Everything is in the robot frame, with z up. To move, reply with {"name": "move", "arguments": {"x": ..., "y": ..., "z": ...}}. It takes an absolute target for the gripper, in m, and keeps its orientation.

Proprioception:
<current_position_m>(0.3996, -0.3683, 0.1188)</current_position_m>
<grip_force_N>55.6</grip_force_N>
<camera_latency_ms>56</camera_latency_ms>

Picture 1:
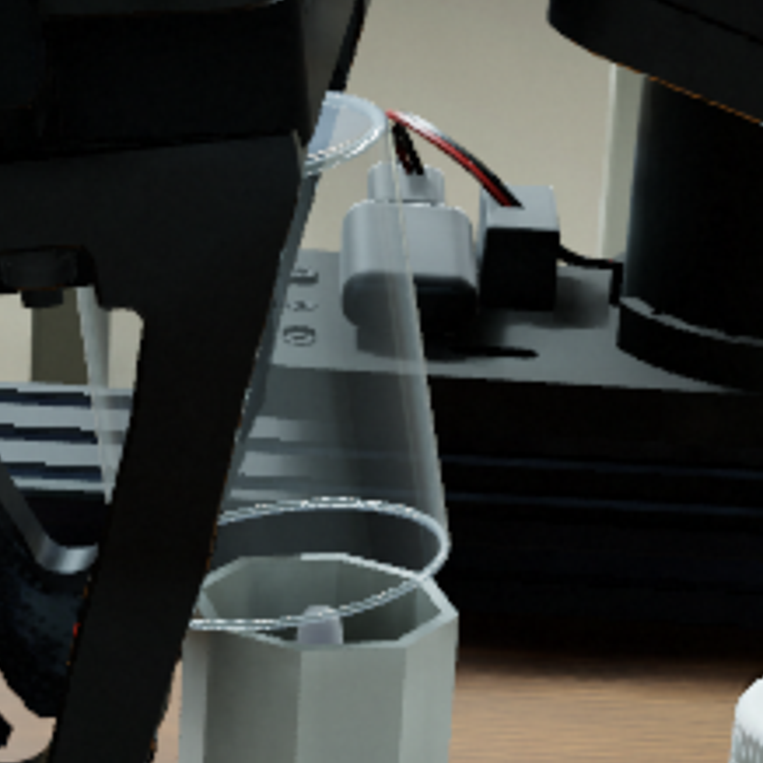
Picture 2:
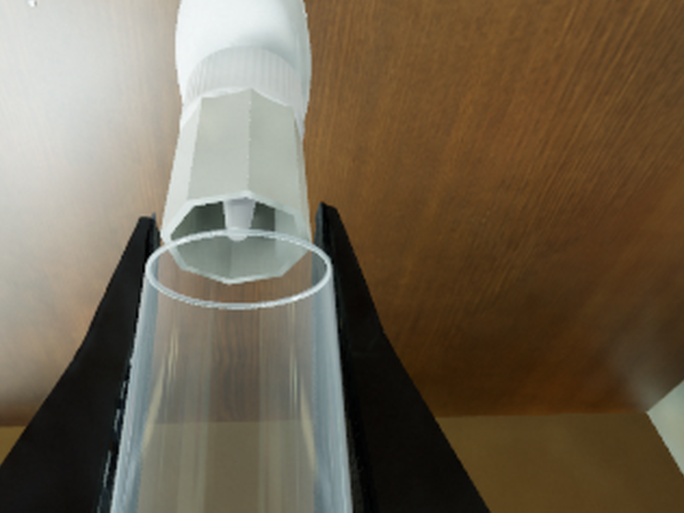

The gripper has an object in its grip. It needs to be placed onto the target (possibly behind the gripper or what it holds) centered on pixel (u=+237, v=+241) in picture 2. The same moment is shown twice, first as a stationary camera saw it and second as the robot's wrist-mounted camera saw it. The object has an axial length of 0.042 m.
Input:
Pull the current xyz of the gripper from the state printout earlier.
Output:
(0.3996, -0.3683, 0.1188)
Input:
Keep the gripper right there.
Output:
{"name": "move", "arguments": {"x": 0.3996, "y": -0.3683, "z": 0.1188}}
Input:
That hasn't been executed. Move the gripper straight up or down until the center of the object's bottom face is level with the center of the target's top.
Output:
{"name": "move", "arguments": {"x": 0.3996, "y": -0.3683, "z": 0.1153}}
